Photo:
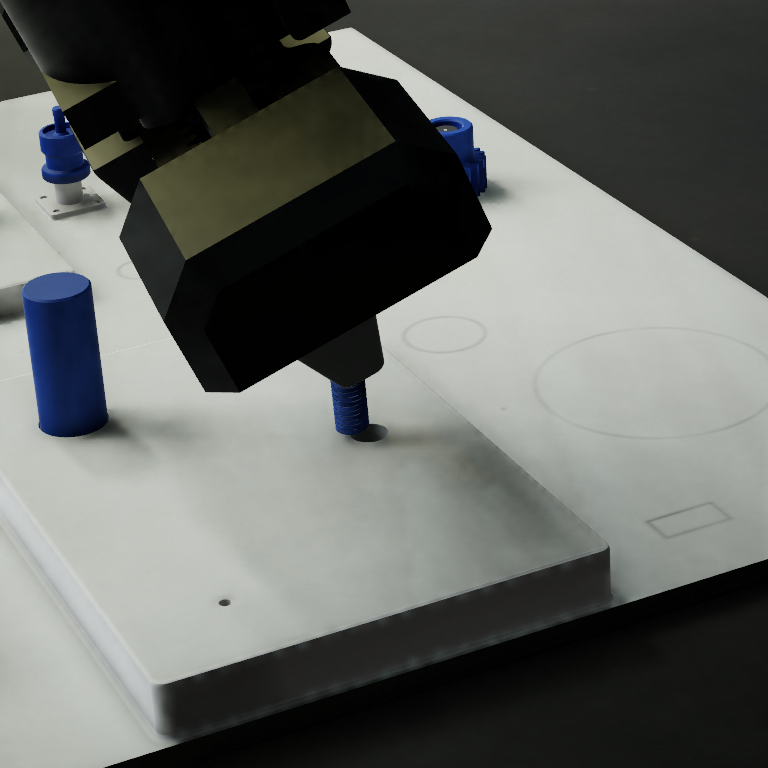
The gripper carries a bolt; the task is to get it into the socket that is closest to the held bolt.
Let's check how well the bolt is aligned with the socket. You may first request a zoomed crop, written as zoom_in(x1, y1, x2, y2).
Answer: zoom_in(290, 350, 410, 470)
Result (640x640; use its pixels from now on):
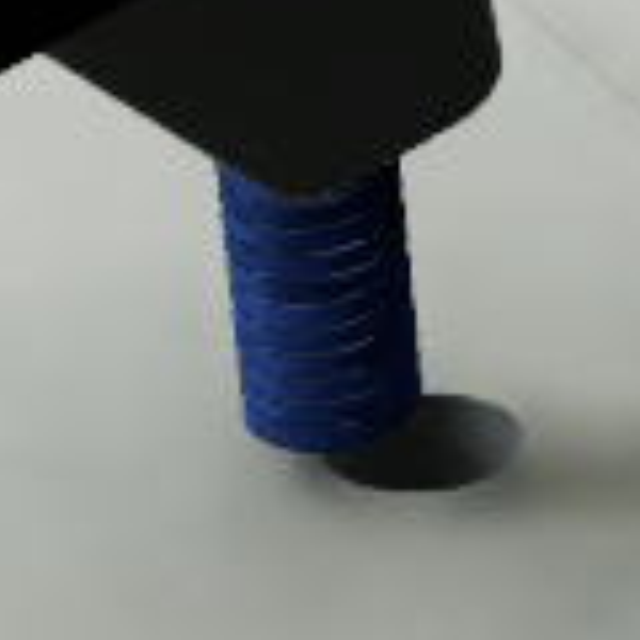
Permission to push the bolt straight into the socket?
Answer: No. Swing the bolt's upper end 6° away from the camera, pivoting on its leading end. Move the bolt 3.9 mm right. Then push it straight in.
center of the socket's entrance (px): (424, 440)
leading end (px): (332, 402)
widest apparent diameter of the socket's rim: 203 px
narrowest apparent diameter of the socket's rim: 94 px
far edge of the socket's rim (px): (420, 393)
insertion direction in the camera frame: [0.06, 0.89, 0.45]
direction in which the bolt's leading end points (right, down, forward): [0.08, 0.83, 0.55]
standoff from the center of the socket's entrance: 2.1 mm
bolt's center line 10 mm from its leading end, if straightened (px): (317, 200)
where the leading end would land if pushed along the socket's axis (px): (336, 444)
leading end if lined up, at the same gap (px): (421, 398)
